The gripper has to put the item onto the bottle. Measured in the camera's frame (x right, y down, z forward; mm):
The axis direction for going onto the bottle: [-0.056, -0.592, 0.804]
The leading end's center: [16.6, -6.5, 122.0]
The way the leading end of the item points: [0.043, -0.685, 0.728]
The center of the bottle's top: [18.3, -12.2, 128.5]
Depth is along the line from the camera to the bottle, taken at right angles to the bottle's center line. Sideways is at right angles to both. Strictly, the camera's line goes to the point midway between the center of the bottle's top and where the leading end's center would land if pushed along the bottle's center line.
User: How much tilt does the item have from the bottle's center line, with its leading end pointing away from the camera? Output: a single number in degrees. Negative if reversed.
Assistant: -5

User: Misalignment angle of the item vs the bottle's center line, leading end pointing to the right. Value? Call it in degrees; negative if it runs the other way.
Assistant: 8

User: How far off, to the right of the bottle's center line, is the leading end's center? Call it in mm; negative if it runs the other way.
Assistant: -2.3
